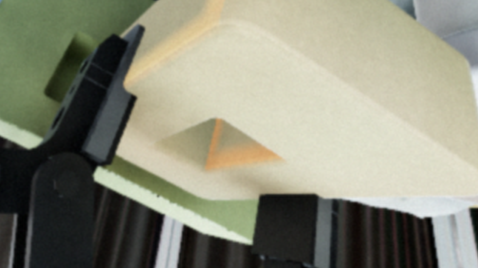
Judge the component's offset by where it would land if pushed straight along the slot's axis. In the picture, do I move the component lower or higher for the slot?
Move it higher in the picture.

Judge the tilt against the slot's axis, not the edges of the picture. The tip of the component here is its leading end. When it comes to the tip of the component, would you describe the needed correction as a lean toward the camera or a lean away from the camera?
Away
